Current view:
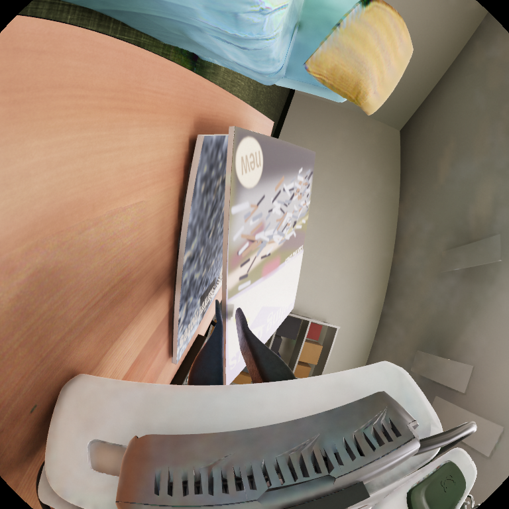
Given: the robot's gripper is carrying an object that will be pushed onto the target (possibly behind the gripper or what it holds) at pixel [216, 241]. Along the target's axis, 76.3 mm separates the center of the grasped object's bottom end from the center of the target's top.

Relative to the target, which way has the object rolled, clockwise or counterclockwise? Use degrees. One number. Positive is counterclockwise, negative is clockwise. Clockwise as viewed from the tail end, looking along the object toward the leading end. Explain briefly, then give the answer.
Across its leading end, its midline runs from [263, 339] to [286, 142]
Matched to the target, that would run from [265, 337] to [284, 141]
So it's rolled about 2° clockwise
Answer: -2
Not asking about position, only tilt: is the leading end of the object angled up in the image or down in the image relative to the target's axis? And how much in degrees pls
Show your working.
Leading end at [274, 257]
10 mm back along its center line: [282, 259]
If it were straight, that would be at [282, 260]
The difference has a component of 0.1 px up in the image
At about 0.86 px/mm, that's 0.1 / 0.86 = 0.1 mm
Its tail end leans asin(0.1 / 10) = 1° that way, so its leading end points down in the image
Answer: down, 1°
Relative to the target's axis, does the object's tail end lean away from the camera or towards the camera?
towards
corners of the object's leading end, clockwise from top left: [227, 126], [313, 151], [290, 307], [222, 385]
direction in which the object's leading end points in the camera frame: [-0.86, -0.25, 0.44]
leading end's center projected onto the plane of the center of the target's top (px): [212, 238]
